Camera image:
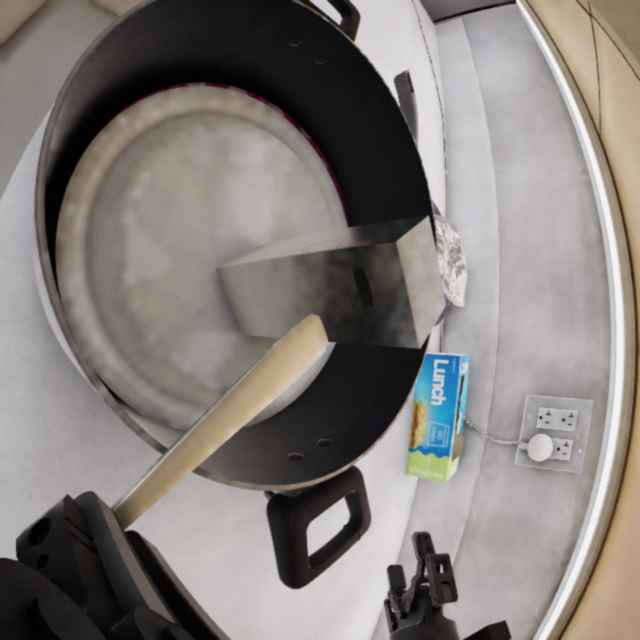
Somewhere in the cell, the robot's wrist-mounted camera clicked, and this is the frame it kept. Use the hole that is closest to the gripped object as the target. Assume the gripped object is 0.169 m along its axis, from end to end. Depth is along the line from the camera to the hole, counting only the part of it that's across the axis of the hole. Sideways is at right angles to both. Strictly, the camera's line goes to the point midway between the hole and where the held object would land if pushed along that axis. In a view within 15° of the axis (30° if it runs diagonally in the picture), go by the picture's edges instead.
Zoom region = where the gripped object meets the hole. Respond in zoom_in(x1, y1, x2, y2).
zoom_in(190, 220, 460, 490)
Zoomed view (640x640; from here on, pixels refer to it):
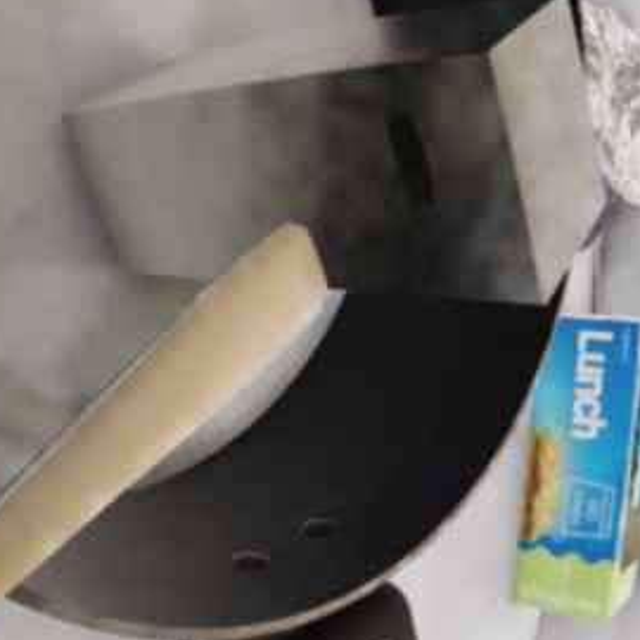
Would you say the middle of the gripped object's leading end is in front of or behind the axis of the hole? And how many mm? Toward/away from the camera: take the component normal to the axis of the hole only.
behind, 5.7 mm
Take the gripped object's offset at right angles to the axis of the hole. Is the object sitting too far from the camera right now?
Yes
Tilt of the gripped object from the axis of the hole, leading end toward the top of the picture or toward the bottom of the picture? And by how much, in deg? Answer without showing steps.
up, 0.7°
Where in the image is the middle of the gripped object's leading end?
[313, 258]
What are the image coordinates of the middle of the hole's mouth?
[412, 163]
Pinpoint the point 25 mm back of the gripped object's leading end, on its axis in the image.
[198, 367]
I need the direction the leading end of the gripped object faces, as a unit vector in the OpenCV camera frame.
[0.55, -0.50, 0.66]
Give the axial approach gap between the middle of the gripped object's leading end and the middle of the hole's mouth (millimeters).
23.1 mm
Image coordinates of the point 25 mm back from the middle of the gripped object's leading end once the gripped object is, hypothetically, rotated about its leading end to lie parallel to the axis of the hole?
[197, 366]
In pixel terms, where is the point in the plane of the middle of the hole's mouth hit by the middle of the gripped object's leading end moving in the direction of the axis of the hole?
[394, 184]
